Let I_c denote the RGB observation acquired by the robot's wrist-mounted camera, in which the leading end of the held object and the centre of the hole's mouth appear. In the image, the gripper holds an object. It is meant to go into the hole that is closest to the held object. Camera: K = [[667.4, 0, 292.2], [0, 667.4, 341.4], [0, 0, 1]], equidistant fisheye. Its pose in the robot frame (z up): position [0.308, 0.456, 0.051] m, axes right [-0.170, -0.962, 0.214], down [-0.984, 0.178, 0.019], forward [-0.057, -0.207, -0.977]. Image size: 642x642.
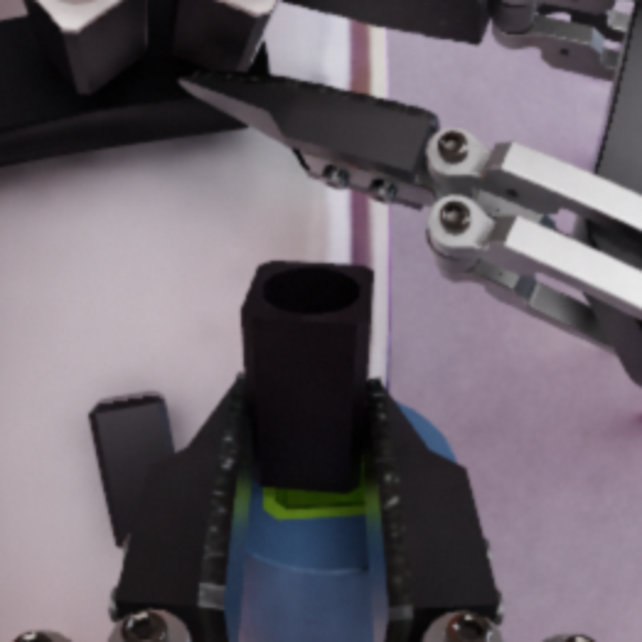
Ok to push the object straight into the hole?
Not yet. Roll the object 10° counterclockwise, as seen from its tail end. Shift the object 4 mm right. Then guide it straight in.
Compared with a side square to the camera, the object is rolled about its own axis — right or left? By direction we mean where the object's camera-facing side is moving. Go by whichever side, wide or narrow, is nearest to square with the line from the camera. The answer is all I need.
left
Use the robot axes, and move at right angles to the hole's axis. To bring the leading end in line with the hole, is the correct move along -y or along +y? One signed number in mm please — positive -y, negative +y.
4
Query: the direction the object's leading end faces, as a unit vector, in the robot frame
[-0.86, 0.03, -0.51]
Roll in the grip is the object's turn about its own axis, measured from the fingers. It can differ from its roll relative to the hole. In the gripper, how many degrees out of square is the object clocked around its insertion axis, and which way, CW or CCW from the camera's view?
6° CW
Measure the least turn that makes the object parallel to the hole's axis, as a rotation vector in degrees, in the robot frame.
[-1, -1, 1]
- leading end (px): [310, 460]
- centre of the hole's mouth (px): [329, 466]
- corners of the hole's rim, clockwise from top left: [273, 433], [376, 427], [391, 503], [275, 510]
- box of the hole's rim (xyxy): [273, 427, 391, 510]
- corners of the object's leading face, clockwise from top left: [269, 426], [361, 432], [356, 499], [253, 491]
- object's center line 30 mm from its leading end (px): [310, 333]
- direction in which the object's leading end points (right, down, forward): [0.01, 0.84, 0.54]
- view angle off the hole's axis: 45°
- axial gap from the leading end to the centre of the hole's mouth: 2 mm
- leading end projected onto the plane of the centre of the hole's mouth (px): [310, 466]
